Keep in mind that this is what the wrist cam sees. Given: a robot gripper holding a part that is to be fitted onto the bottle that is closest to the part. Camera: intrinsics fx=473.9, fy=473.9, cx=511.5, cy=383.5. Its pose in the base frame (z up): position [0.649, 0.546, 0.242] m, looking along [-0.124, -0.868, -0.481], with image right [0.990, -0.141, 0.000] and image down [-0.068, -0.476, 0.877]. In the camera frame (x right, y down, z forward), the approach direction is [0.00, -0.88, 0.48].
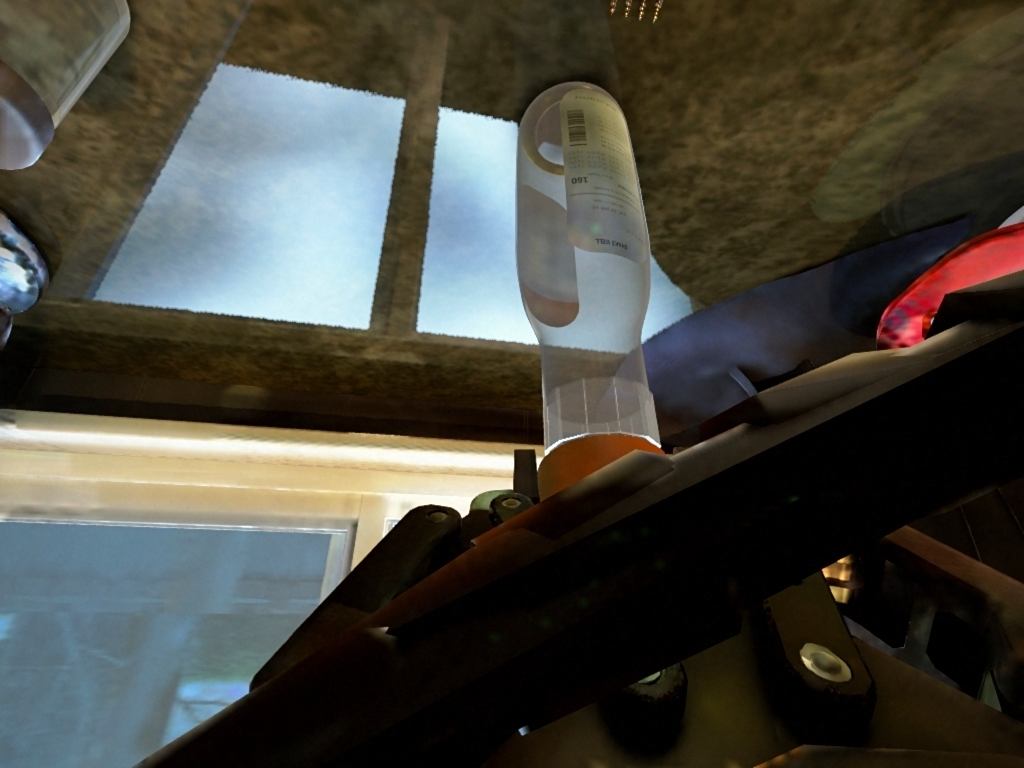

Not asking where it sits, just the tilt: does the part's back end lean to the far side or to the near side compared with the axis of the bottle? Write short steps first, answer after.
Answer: If it were straight, the part would be seen about 72° from end-on
It's seen about 62° from end-on
Its back end leans 72 - 62 = 10° to the near side, so its leading end points to the far side
Answer: Near side
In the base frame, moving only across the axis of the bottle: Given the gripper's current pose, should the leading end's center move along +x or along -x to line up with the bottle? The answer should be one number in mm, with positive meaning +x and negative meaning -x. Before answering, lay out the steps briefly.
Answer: Move right ≈ 0.3 mm, along [1.00, 0.05, 0.00]
Move to the far side ≈ 0.0 mm, along [0.05, -1.00, 0.00]
x: 0.3 × 1.0 + 0.0 × 0.05 = 0.3 mm
Answer: 0.3
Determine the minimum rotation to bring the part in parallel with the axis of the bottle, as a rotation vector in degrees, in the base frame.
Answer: [10, -2, 0]
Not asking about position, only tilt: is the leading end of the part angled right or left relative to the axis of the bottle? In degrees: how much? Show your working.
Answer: Leading end at (601, 469)
10 mm back along its center line: (605, 495)
If it were straight, that would be at (604, 497)
The difference has a component of 1.1 px right
At about 2.99 px/mm, that's 1.1 / 2.99 = 0.4 mm
Its back end leans asin(0.4 / 10) = 2° that way, so its leading end points left
Answer: 2 degrees left
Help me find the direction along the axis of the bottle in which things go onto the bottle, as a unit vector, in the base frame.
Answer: [0.00, 0.00, -1.00]
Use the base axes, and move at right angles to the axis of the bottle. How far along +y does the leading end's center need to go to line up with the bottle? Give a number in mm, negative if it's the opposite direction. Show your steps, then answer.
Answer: Move right ≈ 0.3 mm, along [1.00, 0.05, 0.00]
Move to the far side ≈ 0.0 mm, along [0.05, -1.00, 0.00]
y: 0.3 × 0.05 + 0.0 × -1.0 = 0.0 mm
Answer: 0.0
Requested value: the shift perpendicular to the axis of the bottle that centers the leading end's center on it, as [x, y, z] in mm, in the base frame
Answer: [0.3, 0.0, 0.0]
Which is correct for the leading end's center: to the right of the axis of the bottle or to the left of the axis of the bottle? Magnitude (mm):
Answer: 0.3 mm left
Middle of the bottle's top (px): (601, 453)
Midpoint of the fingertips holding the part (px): (601, 471)
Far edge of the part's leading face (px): (604, 496)
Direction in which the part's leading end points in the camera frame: [0.00, -0.78, 0.63]
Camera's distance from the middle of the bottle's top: 17.4 cm
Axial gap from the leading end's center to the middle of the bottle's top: 5.6 mm
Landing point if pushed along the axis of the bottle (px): (600, 454)
